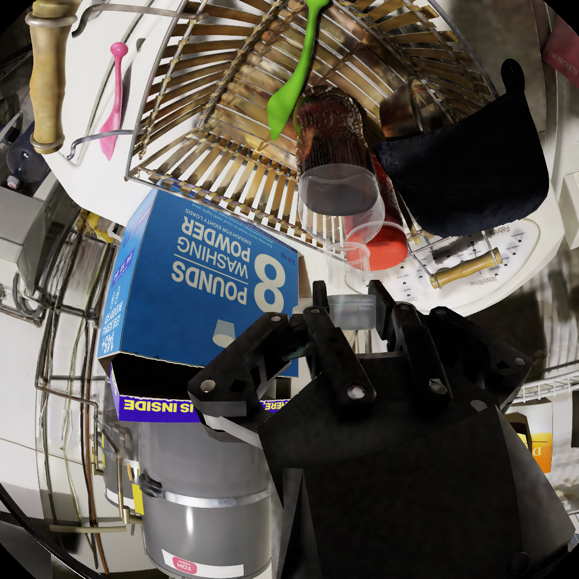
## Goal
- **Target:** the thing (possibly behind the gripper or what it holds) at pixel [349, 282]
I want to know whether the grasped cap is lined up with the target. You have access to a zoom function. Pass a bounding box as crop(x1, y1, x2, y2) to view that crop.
crop(310, 260, 410, 360)
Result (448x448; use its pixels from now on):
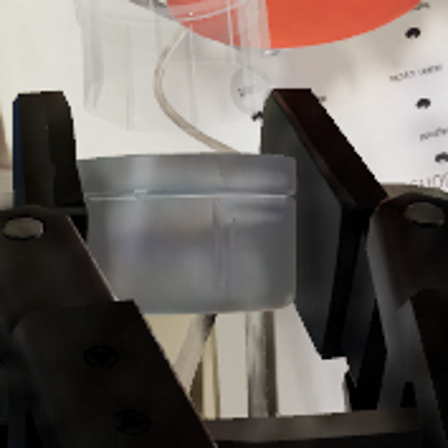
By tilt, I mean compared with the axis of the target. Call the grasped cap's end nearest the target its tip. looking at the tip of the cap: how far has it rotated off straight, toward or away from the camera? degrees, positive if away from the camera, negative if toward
-16°
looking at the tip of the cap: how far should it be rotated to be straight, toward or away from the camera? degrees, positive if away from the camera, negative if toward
+16°
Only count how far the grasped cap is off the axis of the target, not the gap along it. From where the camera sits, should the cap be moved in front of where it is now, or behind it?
behind
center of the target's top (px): (177, 99)
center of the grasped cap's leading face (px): (179, 162)
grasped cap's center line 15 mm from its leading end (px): (181, 275)
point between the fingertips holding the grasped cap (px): (160, 144)
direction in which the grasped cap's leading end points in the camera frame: [0.00, -0.99, 0.11]
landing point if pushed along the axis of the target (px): (175, 94)
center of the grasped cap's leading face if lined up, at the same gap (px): (181, 165)
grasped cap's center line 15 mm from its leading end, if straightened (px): (185, 272)
